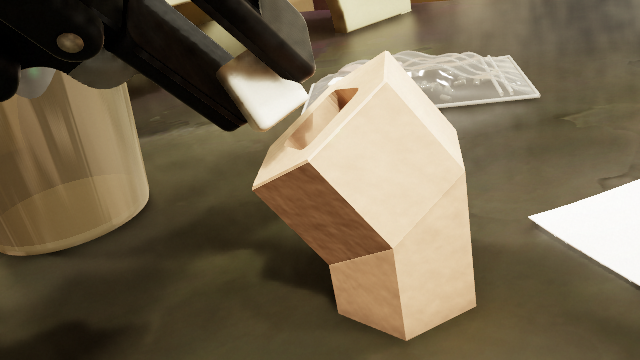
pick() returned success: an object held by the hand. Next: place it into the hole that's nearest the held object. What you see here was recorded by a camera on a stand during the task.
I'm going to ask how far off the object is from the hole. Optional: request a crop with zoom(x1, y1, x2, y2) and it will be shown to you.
zoom(180, 0, 380, 200)
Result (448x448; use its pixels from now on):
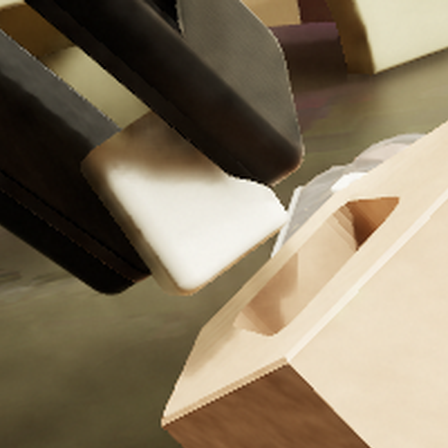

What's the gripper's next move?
Swing the object's tail end 9° left and 4° toward the camera, pivoting on its leading end. Move the object 6.3 mm right and 2.9 mm toward the camera. Then push it straight in.
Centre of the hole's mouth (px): (313,263)
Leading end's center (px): (227,260)
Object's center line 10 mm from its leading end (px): (173,182)
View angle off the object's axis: 85°
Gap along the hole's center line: 6.1 mm
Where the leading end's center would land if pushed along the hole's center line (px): (266,300)
